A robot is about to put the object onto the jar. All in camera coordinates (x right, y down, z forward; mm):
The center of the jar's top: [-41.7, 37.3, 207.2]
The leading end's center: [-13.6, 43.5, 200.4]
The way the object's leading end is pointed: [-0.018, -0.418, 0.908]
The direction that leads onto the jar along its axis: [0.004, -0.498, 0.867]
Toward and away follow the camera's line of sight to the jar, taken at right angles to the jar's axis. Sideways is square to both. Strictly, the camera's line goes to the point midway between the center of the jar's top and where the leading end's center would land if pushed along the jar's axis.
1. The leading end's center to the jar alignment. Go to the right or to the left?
Left

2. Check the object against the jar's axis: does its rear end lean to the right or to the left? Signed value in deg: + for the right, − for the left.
0

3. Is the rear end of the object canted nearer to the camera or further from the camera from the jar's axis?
Nearer
